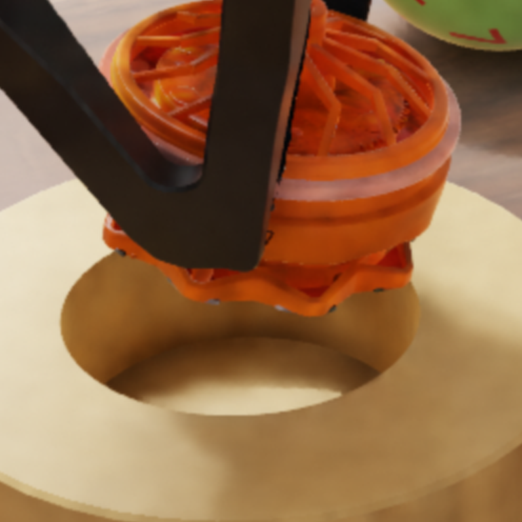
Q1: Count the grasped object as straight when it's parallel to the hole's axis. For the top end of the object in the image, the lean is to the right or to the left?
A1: right
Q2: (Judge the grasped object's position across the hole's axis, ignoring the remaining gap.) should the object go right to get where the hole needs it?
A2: no
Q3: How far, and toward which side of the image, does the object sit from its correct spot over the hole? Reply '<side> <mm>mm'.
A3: right 3.4mm
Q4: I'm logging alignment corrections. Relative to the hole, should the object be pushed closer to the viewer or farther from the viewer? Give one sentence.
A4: It should be pushed closer to the viewer.
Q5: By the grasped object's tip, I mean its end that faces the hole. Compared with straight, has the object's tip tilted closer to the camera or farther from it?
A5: Farther from the camera.
